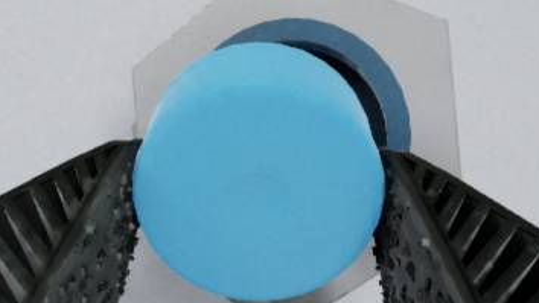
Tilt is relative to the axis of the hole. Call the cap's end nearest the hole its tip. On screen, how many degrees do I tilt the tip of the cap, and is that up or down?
24°, down
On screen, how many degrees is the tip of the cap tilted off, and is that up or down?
24°, up
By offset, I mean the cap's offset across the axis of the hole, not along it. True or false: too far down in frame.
True
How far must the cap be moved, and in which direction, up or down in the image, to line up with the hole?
3 mm up
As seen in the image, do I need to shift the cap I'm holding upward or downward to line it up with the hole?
upward
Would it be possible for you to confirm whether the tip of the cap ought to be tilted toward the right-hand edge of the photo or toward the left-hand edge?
It ought to be tilted toward the right-hand edge.
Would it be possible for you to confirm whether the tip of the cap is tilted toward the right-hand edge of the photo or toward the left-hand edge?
It is tilted toward the left-hand edge.
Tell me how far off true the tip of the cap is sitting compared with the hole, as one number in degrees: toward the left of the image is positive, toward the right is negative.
11°
